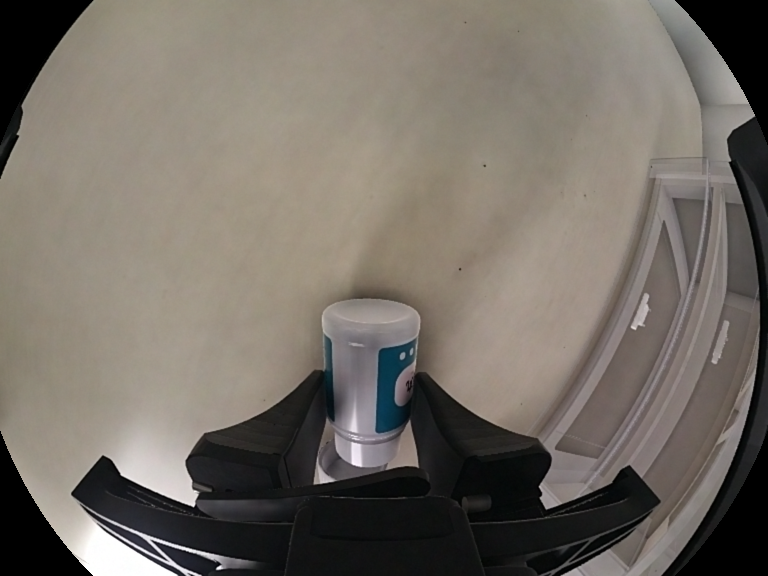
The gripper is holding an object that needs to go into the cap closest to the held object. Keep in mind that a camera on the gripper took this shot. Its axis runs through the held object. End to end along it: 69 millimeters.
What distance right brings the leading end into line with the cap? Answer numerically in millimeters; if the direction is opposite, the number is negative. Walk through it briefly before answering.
Leading end at [367, 444], cap at [353, 457]
Gap along the axis ≈ 9.9 mm
Pushed straight in, it lands at [367, 457]
Its miss has a component of 14.3 px right
Scale that way ≈ 2.0 px/mm
Offset = 14.3 / 2.0 = 7.2 mm
So: -7.2
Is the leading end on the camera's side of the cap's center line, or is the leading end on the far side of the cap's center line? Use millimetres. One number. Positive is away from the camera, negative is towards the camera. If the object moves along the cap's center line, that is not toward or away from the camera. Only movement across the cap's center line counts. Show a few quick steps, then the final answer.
Leading end at [367, 444], cap at [353, 457]
Gap along the axis ≈ 9.9 mm
Pushed straight in, it lands at [367, 457]
Its miss has a component of 0.0 px away from the camera
Scale that way ≈ 1.37 px/mm
Offset = 0.0 / 1.37 = 0.0 mm
So: 0.0
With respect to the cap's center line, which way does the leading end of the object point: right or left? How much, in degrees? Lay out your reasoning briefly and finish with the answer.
Leading end at [367, 444]
50 mm back along its center line: [369, 353]
If it were straight, that would be at [371, 353]
The difference has a component of 1.2 px left
At about 2.5 px/mm, that's 1.2 / 2.5 = 0.5 mm
Its tail end leans asin(0.5 / 50) = 1° that way, so its leading end points right
So: right, 1°
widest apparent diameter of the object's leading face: 64 px
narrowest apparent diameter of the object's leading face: 42 px
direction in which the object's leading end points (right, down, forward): [-0.04, 0.98, 0.21]
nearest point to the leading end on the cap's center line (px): [352, 443]
